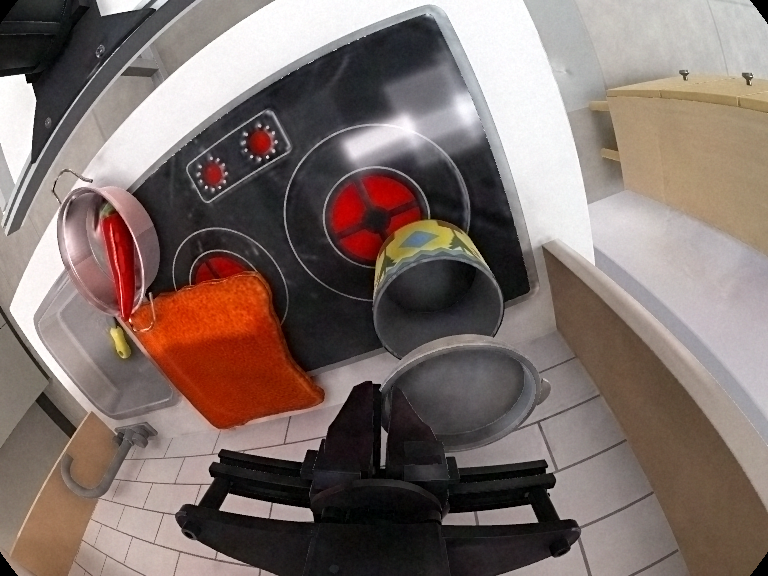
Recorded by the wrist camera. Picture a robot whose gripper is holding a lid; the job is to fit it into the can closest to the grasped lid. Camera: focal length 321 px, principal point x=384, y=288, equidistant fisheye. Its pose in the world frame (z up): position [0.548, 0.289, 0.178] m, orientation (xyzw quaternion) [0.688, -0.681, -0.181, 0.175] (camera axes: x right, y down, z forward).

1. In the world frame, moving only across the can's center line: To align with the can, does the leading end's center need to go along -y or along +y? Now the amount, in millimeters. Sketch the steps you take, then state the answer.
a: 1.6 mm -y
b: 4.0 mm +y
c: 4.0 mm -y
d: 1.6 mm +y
Move right ≈ -0.4 mm, along [0.29, -0.96, 0.00]
Move to the far side ≈ -12.3 mm, along [-0.96, -0.29, 0.00]
y: -0.4 × -0.96 + -12.3 × -0.29 = 4.0 mm
Answer: b
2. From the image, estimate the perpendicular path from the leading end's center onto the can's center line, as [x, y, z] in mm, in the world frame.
[11.7, 3.9, 0.0]
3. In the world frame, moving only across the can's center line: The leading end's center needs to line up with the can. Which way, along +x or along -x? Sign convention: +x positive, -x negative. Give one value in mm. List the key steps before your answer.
Move right ≈ -0.4 mm, along [0.29, -0.96, 0.00]
Move to the far side ≈ -12.3 mm, along [-0.96, -0.29, 0.00]
x: -0.4 × 0.29 + -12.3 × -0.96 = 11.7 mm
Answer: 11.7
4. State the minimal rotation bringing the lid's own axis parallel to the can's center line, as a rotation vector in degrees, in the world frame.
[1, 0, 0]
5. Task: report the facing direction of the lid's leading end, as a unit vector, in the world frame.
[0.00, -0.03, -1.00]
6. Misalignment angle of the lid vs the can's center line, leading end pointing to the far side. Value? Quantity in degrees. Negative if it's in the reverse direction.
1
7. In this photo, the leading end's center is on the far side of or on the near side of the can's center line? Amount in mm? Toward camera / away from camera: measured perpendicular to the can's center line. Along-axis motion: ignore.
far side, 12.3 mm
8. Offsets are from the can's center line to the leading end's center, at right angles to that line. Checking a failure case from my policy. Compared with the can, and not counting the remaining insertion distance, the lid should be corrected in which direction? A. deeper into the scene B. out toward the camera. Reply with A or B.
B
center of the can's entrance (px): x=439, y=317
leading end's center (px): x=457, y=390
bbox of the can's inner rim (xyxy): [376, 260, 500, 364]
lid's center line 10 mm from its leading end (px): x=460, y=409
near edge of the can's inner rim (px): x=425, y=262
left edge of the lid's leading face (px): x=388, y=403
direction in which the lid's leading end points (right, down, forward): [0.03, -0.49, 0.87]
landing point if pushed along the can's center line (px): x=445, y=337
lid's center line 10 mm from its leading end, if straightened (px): x=461, y=409
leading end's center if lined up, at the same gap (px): x=452, y=370
